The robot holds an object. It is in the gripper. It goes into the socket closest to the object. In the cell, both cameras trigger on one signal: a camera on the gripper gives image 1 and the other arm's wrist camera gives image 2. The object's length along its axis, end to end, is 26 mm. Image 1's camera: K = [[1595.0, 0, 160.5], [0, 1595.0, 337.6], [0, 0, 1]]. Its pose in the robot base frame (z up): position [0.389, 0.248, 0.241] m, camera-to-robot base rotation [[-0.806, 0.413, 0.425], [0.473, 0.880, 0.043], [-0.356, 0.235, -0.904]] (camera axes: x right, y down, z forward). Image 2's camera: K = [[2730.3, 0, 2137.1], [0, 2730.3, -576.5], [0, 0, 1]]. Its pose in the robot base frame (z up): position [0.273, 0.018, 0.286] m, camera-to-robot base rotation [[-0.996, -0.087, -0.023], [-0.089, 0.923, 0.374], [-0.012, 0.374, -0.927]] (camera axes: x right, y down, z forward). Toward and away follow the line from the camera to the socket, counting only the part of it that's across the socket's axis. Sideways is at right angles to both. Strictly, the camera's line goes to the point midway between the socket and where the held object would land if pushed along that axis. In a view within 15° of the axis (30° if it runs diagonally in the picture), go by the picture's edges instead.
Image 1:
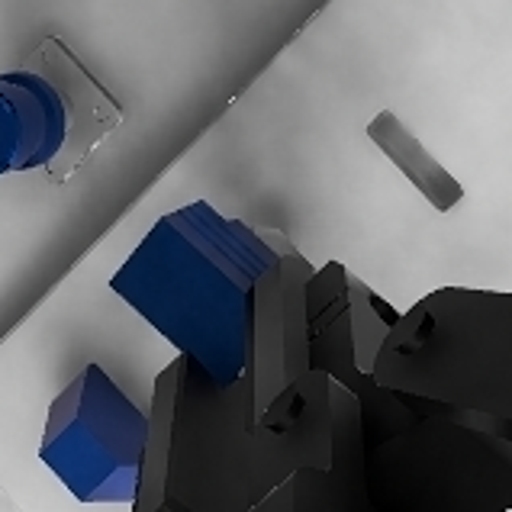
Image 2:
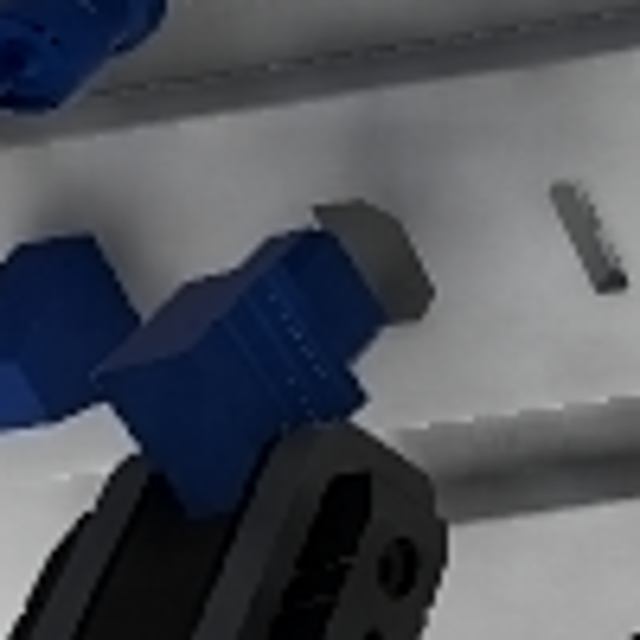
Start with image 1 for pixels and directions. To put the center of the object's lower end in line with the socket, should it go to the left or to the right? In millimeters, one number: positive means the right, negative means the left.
2
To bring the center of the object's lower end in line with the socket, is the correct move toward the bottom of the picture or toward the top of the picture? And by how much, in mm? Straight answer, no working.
3 mm down
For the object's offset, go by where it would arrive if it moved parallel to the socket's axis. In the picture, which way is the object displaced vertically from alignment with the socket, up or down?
Up
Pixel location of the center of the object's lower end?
x=252, y=267
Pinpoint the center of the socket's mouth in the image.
x=280, y=278
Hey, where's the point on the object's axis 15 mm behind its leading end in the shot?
x=219, y=287
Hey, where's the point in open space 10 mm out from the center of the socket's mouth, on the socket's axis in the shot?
x=260, y=292
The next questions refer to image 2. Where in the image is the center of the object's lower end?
x=332, y=283
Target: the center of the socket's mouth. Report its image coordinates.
x=378, y=262
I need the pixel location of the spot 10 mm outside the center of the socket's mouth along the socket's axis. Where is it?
x=327, y=317
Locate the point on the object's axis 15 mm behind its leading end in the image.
x=251, y=369
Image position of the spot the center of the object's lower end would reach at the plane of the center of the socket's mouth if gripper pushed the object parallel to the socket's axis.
x=374, y=238
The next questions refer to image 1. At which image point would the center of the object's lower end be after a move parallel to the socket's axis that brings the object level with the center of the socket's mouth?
x=269, y=256
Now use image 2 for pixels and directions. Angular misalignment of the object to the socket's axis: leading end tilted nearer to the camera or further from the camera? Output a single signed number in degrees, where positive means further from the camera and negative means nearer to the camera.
1
